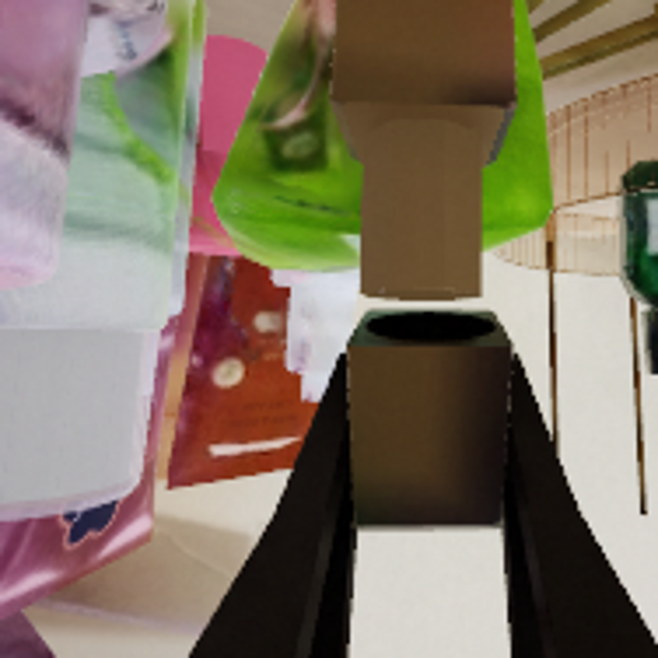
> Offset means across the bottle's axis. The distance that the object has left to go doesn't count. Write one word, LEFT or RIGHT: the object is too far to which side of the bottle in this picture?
RIGHT

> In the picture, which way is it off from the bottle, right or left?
right

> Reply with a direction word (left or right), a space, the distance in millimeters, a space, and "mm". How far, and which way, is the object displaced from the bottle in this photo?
right 2 mm

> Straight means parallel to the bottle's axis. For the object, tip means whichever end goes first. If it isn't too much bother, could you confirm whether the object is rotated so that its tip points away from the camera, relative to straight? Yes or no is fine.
No

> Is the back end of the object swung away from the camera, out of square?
Yes

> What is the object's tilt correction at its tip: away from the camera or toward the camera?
The tip needs 16° away from the camera.
